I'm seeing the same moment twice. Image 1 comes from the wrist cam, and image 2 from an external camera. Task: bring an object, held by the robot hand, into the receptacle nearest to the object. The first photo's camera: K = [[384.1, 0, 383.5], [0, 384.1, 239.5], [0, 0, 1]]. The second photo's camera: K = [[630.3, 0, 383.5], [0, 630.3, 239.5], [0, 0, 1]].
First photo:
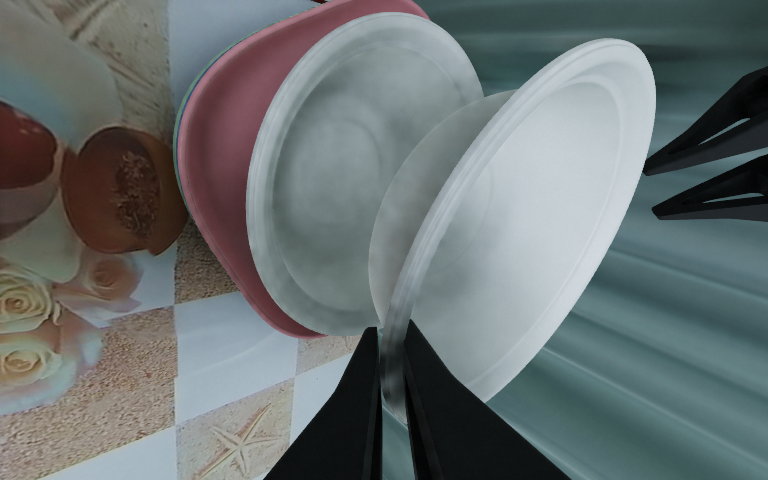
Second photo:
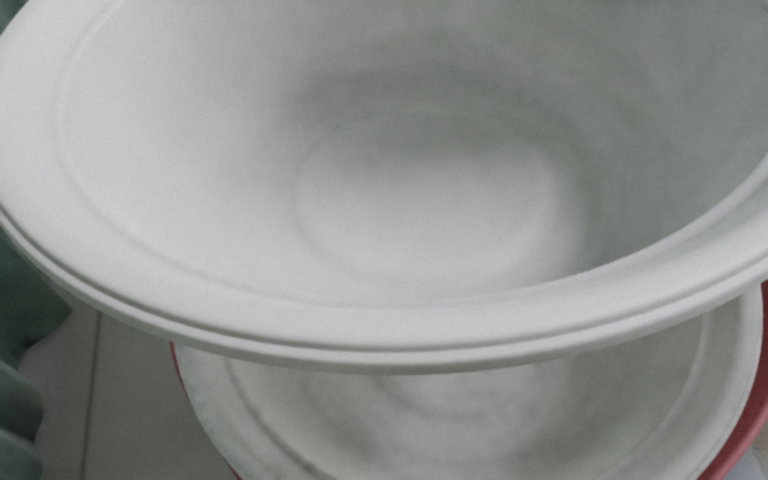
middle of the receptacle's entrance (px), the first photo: [401, 194]
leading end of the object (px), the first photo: [446, 213]
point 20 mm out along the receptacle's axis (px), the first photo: [436, 206]
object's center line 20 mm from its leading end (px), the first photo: [486, 235]
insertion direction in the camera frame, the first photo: [-0.68, -0.32, 0.66]
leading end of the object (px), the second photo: [423, 185]
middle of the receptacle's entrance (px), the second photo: [451, 247]
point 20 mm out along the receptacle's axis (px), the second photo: [451, 196]
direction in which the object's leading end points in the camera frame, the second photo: [0.09, 0.67, 0.74]
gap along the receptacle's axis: 21.7 mm
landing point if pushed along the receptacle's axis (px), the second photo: [427, 242]
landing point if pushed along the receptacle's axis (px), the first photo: [408, 200]

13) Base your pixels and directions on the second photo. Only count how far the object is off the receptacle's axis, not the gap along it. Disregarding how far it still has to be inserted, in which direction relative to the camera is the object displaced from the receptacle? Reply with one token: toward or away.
away

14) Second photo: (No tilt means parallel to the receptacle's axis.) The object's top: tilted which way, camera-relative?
Away from the camera.

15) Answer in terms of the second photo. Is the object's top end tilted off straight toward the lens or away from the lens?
Away from the lens, 8.1 degrees.

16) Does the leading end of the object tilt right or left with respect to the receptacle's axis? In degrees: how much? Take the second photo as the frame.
0.0 degrees
